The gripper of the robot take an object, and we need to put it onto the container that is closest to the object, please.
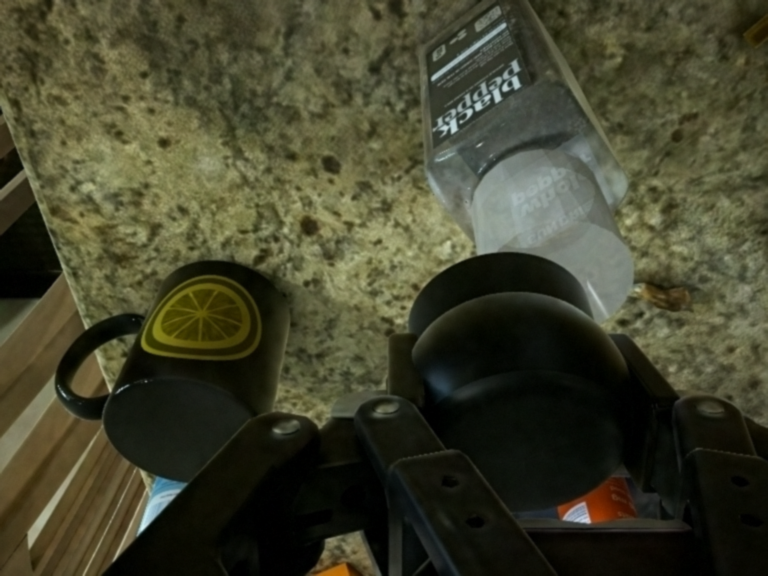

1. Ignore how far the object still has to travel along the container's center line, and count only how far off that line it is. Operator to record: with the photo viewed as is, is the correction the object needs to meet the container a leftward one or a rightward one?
Rightward
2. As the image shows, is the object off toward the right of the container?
No
